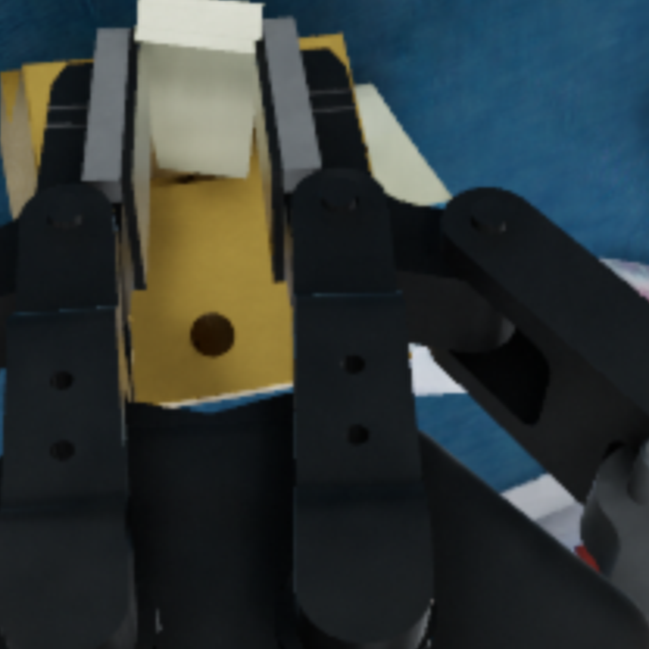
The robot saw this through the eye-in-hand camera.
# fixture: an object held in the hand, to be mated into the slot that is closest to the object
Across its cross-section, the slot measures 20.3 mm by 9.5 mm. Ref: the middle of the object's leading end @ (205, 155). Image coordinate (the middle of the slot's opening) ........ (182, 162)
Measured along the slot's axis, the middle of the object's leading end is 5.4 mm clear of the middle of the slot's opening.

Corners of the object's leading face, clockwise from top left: (163, 132), (251, 142), (247, 178), (158, 168)
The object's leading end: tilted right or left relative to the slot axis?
Right
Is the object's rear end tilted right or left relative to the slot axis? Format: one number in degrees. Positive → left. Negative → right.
12.6
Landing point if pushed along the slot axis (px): (200, 162)
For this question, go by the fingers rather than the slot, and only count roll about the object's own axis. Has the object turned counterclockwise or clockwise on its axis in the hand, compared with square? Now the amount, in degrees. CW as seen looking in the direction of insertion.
10.3° clockwise
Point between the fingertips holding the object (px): (200, 96)
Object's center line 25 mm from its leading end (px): (203, 120)
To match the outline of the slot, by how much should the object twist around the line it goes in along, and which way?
Anticlockwise, 17.4°.
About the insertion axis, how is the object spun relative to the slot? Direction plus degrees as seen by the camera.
CW 17.4°
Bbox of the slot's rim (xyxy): [132, 136, 232, 189]
